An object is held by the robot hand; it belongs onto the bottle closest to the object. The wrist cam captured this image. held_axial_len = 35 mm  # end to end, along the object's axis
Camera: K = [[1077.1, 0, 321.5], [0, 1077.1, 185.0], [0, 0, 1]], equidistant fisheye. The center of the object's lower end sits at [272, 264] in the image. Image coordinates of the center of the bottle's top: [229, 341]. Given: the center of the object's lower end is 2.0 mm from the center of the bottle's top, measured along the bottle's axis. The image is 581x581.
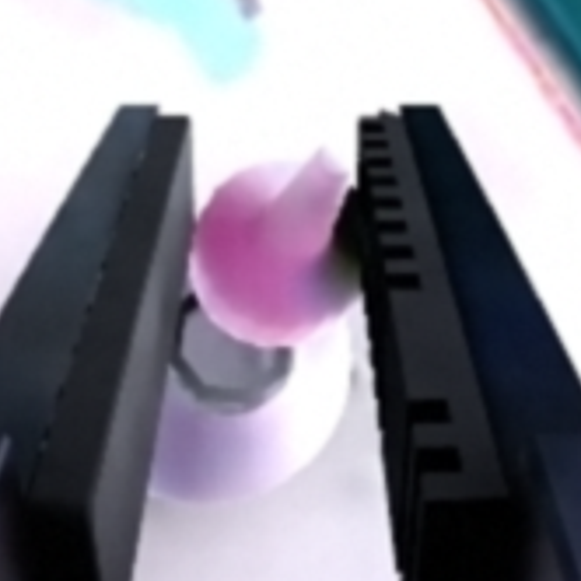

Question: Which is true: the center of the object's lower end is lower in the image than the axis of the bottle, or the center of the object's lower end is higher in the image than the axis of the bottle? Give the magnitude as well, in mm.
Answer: Higher, 7.4 mm
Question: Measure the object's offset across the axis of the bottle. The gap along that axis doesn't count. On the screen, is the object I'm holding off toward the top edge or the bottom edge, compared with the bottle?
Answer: top
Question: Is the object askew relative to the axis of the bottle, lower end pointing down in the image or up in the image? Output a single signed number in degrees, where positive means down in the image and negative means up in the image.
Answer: 1
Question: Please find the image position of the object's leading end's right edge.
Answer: [357, 267]
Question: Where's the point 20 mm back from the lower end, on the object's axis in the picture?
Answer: [300, 211]
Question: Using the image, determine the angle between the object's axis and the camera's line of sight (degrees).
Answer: 14°
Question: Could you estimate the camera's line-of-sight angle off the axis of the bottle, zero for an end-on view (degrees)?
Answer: 8°
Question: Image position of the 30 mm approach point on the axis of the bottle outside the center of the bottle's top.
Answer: [262, 287]
